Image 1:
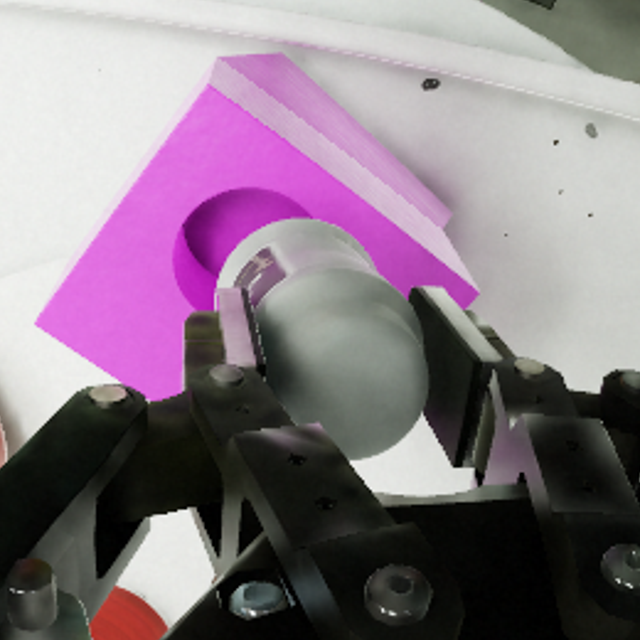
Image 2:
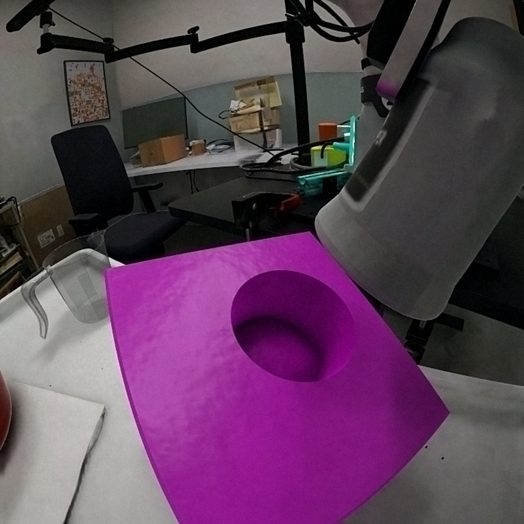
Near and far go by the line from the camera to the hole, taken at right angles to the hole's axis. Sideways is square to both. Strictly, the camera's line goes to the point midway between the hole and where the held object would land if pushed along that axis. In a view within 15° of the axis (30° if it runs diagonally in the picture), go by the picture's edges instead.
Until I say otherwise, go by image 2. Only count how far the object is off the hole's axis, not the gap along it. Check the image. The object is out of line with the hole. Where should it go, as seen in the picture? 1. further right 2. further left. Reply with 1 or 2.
2
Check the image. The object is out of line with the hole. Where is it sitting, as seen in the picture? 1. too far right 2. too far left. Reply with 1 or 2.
1
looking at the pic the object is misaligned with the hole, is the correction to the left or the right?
to the left
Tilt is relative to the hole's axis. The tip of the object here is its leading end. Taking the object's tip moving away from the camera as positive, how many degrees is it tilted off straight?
-12°
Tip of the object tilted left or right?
Left
